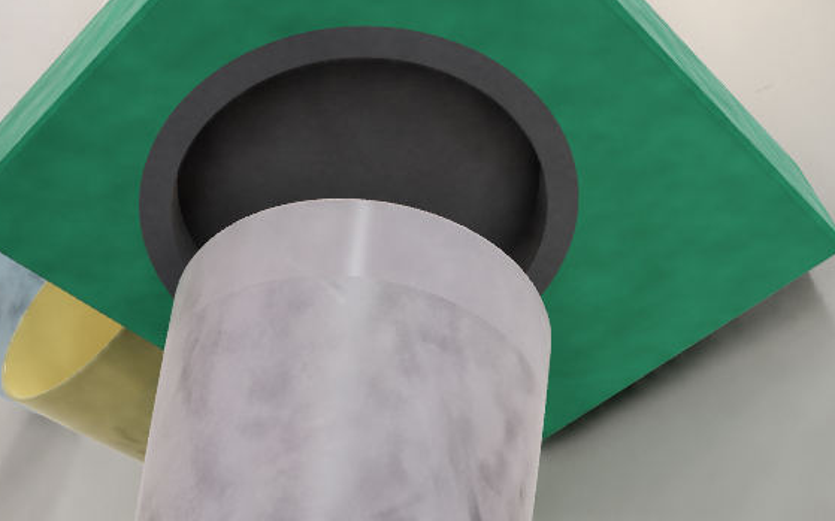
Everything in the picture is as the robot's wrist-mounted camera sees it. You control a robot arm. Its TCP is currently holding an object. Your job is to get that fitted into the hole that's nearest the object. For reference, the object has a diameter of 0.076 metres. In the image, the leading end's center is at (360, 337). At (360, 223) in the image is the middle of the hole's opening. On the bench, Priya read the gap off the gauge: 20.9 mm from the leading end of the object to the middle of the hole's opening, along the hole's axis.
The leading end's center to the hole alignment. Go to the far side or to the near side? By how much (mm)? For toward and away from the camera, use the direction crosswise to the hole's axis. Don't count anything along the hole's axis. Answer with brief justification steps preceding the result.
Leading end at (360, 337), hole at (360, 223)
Gap along the axis ≈ 20.9 mm
Pushed straight in, it lands at (358, 270)
Its miss has a component of 46.4 px to the far side
Scale that way ≈ 3.63 px/mm
Offset = 46.4 / 3.63 = 12.8 mm
Answer: 12.8 mm to the near side
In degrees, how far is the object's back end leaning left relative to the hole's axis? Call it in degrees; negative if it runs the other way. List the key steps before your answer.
Leading end at (360, 337)
30 mm back along its center line: (342, 463)
If it were straight, that would be at (364, 455)
The difference has a component of 22.3 px left
At about 5.58 px/mm, that's 22.3 / 5.58 = 4.0 mm
Its back end leans asin(4.0 / 30) = 8° that way, so its leading end points right
Answer: +8
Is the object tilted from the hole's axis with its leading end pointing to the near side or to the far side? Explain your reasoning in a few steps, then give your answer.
If it were straight, the object would be seen about 44° from end-on
It's seen about 50° from end-on
Its back end leans 50 - 44 = 6° to the far side, so its leading end points to the near side
Answer: near side
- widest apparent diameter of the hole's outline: 376 px
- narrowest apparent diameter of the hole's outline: 298 px
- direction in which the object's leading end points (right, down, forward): [0.09, -0.68, 0.73]
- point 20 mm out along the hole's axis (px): (362, 286)
